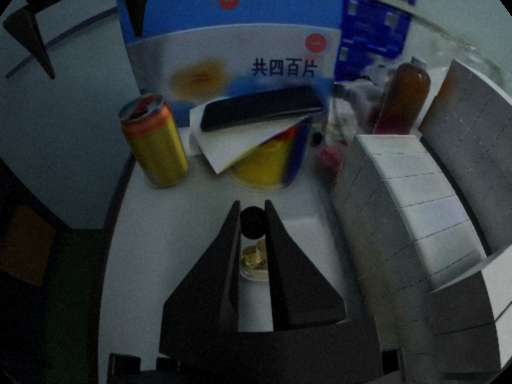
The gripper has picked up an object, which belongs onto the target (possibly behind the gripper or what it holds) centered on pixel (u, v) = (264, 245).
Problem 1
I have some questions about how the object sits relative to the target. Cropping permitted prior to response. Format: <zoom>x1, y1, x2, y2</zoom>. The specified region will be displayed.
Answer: <zoom>200, 180, 300, 280</zoom>
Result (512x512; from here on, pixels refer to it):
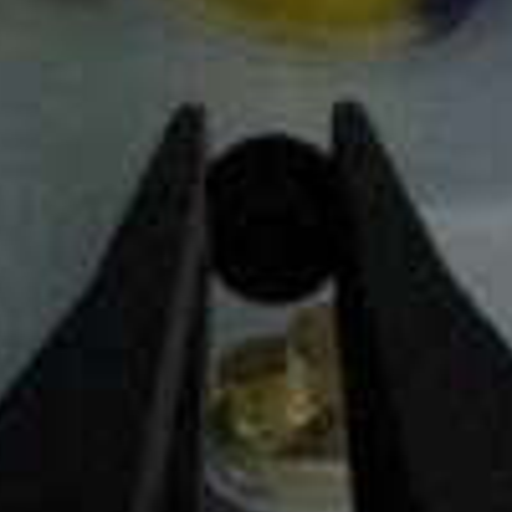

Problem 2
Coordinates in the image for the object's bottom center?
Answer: [275, 256]

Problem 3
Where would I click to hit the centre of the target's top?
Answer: [329, 335]

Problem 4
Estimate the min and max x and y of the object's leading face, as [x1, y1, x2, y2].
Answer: [210, 208, 339, 308]

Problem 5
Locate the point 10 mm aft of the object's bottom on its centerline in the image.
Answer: [273, 200]

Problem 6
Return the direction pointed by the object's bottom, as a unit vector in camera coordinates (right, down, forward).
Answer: [0.01, 0.75, 0.66]

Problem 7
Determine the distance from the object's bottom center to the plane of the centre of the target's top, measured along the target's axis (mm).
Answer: 30.3 mm

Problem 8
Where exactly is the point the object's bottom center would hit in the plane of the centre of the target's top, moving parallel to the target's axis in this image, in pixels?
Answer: [280, 350]

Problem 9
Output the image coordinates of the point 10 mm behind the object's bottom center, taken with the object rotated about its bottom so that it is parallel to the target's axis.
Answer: [272, 216]

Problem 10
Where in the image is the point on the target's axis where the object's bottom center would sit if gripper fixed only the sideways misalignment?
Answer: [333, 239]

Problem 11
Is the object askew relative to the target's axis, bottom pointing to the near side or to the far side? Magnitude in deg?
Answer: Near side, 12.4 degrees

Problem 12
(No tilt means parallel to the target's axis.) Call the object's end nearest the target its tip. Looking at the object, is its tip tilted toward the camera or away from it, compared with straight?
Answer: toward

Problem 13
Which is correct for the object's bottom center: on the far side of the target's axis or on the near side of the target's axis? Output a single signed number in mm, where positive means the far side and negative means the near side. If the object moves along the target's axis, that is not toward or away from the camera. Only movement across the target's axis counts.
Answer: -2.2

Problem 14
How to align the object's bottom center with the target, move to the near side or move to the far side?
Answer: Far side

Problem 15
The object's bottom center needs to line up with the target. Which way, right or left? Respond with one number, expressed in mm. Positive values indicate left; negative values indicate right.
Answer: -6.9

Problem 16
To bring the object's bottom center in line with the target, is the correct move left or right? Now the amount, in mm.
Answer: Right, 6.9 mm
